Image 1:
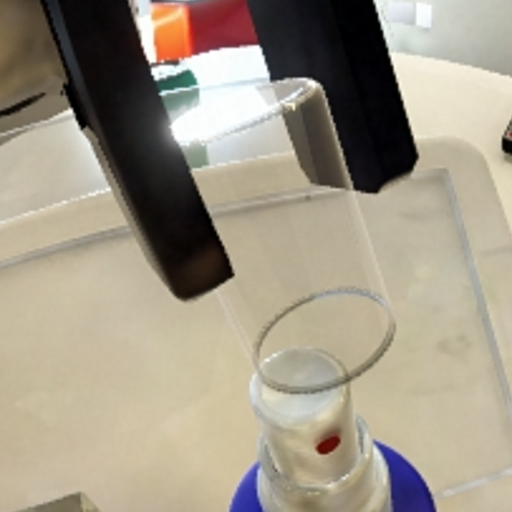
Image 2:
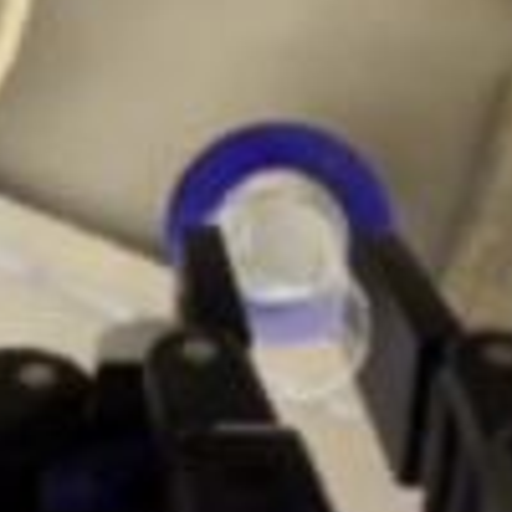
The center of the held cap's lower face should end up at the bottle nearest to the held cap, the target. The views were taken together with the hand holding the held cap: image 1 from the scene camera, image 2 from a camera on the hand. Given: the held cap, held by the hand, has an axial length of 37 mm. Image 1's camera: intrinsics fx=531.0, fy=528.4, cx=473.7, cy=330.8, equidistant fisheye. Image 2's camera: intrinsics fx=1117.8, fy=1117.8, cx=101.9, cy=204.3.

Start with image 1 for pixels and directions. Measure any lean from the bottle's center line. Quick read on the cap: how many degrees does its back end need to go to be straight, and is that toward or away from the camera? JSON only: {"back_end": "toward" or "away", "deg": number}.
{"back_end": "toward", "deg": 9}

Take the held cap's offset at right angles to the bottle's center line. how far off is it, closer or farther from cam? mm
farther, 4.0 mm

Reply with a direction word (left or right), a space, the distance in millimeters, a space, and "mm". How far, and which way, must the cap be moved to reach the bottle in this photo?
left 4.6 mm

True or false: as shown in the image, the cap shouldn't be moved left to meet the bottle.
False

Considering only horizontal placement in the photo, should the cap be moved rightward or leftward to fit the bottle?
It should be moved leftward.

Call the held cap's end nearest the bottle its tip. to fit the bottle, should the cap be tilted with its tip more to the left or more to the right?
left

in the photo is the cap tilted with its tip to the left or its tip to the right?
right
